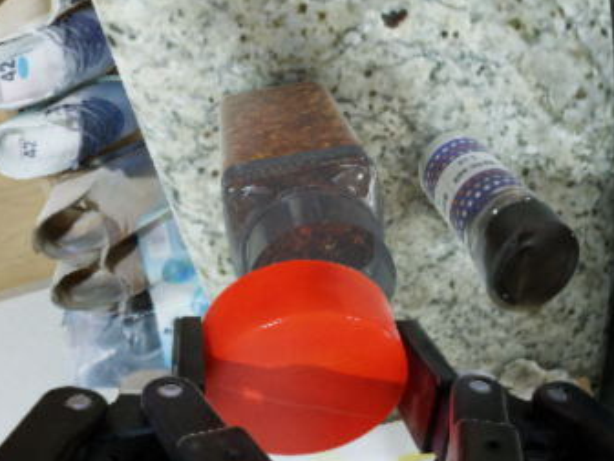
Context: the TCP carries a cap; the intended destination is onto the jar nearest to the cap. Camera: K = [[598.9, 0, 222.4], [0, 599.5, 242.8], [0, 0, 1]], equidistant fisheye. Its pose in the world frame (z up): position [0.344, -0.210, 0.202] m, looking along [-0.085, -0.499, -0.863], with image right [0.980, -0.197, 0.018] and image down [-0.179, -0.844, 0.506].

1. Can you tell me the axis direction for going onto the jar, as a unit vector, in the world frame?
[0.00, 0.00, -1.00]
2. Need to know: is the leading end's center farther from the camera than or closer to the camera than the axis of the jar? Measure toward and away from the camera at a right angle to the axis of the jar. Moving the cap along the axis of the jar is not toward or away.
Closer
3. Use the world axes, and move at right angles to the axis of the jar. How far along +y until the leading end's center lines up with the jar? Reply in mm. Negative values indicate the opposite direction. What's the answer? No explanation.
-5
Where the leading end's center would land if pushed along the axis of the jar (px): (286, 283)
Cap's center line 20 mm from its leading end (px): (305, 390)
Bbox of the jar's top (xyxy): [245, 221, 395, 348]
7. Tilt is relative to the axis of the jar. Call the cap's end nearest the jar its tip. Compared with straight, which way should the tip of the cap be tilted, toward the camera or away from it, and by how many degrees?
Away from the camera, 3.5°
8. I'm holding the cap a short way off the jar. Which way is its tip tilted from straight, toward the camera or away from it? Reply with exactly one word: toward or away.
toward
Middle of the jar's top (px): (322, 289)
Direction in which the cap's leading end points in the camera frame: [-0.03, -0.56, 0.83]
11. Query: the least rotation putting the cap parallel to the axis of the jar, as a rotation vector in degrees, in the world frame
[-4, 0, 0]
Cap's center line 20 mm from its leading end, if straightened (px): (304, 387)
